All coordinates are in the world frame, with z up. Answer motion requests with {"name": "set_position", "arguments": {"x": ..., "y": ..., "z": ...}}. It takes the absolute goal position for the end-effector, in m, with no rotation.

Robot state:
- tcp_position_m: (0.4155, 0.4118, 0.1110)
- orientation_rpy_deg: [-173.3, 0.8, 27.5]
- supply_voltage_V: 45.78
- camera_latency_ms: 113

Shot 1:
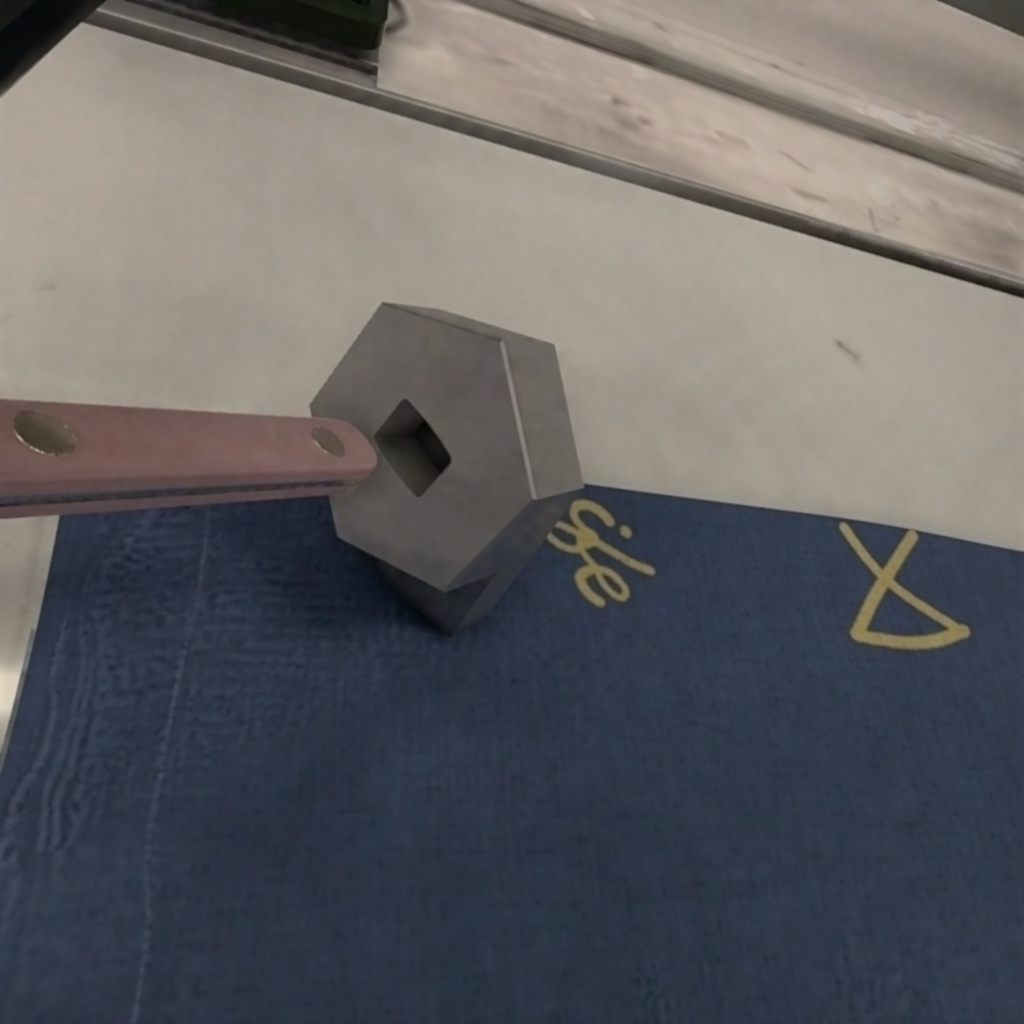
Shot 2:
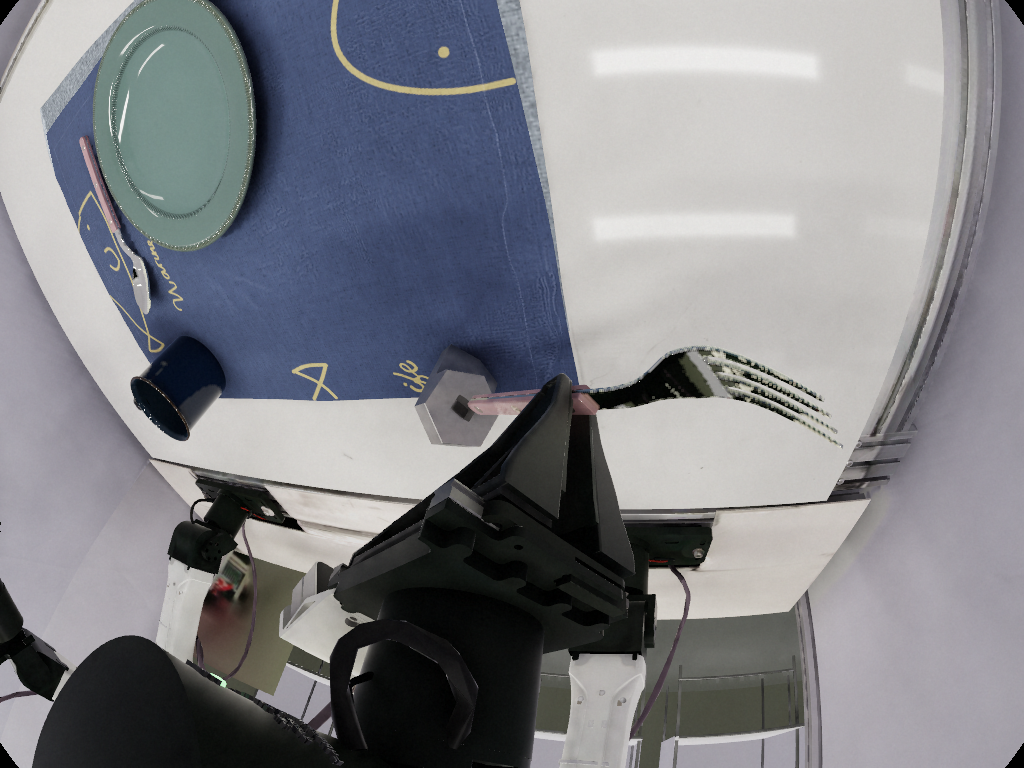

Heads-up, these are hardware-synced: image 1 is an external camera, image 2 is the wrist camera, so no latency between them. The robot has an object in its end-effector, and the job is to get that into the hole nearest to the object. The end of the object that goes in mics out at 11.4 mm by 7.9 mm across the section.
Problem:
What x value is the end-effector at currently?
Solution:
0.4155 m
